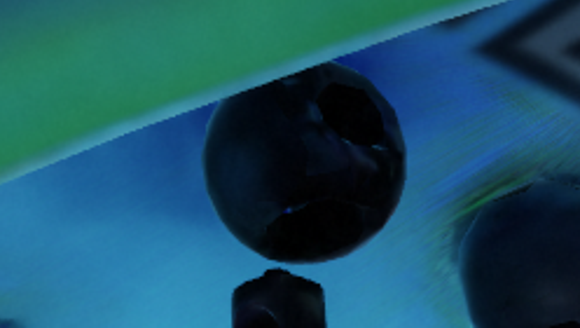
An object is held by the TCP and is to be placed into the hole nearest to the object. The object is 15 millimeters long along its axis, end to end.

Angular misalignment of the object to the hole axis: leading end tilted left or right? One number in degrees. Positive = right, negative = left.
6

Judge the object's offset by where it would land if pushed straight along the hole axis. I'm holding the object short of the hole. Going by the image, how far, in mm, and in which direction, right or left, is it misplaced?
4.2 mm, left

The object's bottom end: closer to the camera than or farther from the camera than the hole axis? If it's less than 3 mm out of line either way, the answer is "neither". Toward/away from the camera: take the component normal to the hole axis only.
farther

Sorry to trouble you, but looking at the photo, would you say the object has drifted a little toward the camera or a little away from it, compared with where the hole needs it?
away

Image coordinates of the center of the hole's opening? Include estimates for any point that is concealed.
(316, 228)

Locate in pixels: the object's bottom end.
(276, 274)

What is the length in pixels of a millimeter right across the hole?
11.5

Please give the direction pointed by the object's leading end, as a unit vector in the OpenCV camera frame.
[-0.04, -0.76, 0.64]

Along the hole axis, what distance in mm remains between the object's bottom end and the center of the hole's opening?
1.0 mm

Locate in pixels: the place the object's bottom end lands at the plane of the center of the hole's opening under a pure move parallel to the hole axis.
(274, 263)

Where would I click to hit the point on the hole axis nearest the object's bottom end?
(318, 239)

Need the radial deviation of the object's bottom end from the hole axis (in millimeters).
6.2 mm
